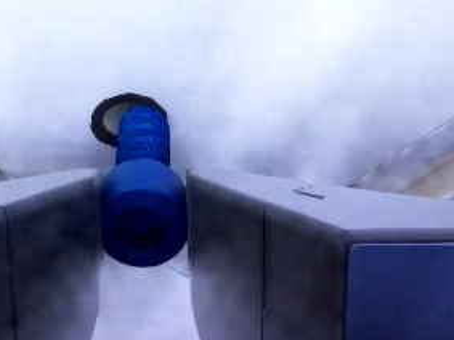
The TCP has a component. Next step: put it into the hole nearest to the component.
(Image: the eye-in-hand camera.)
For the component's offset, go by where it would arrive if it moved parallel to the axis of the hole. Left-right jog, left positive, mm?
2.5 mm
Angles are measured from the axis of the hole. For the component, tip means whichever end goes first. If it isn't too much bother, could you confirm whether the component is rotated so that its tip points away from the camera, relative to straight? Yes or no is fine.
Yes
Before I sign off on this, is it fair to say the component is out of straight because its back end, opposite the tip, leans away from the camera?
No
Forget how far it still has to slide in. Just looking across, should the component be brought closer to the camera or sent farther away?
farther away
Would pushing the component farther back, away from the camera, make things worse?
No
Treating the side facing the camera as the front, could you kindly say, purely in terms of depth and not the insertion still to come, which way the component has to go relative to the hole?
Toward the back
